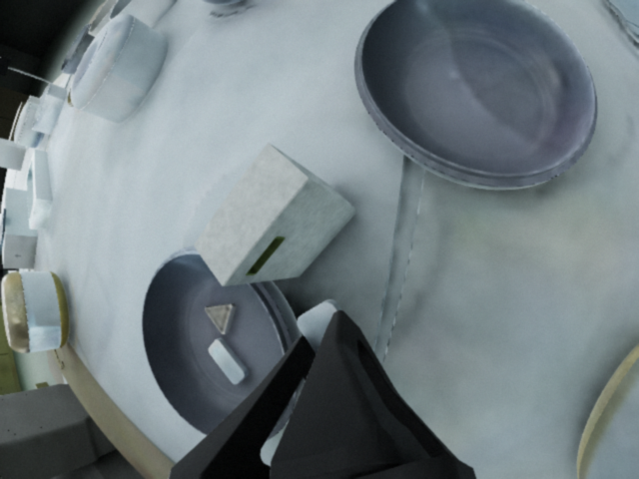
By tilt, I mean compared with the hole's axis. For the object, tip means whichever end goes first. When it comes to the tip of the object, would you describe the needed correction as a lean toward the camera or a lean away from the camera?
Away
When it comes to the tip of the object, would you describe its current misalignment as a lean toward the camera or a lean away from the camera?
Toward
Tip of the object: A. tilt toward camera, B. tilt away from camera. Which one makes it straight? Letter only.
B
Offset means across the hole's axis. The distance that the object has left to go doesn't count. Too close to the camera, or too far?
Too far.
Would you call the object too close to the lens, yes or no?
No
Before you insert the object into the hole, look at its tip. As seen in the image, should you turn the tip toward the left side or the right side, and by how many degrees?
The left side, 11 degrees
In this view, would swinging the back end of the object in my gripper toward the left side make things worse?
Yes
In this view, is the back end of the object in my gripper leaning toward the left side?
Yes
